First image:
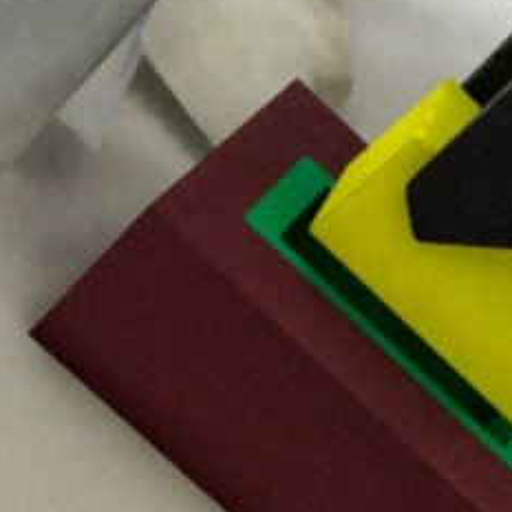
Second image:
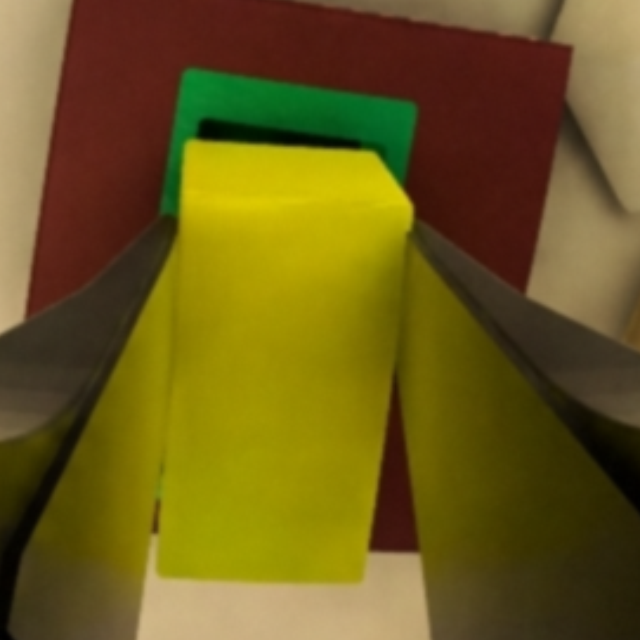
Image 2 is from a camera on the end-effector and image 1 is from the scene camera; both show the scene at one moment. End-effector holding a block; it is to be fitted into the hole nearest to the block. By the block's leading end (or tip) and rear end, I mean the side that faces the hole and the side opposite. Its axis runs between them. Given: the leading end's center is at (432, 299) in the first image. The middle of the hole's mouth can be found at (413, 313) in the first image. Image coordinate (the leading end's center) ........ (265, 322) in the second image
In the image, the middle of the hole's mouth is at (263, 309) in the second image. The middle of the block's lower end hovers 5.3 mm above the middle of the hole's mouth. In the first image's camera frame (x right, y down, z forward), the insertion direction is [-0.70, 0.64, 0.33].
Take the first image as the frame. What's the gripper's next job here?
Swing the block's rear end 4 degrees up in the image and 3 degrees away from the camera, pivoting on its leading end. Twist it 5 degrees clockwise, as seen from its rear end. Shift the block 0.5 mm up in the image. Then guide it straight in.
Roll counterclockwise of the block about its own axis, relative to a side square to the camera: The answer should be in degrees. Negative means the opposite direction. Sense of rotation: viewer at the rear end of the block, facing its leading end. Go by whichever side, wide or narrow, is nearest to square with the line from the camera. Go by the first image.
+14
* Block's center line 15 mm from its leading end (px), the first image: (485, 257)
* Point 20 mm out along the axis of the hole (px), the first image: (480, 251)
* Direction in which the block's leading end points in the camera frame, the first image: [-0.73, 0.57, 0.36]
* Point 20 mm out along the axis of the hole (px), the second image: (279, 352)
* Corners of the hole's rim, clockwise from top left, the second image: (199, 116), (388, 144), (321, 478), (142, 459)
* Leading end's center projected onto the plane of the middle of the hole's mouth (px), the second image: (261, 312)
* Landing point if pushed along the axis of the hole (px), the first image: (415, 315)
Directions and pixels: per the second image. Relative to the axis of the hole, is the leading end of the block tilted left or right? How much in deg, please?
Right, 4 degrees
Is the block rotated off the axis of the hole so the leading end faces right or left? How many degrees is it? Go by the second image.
Right, 4 degrees
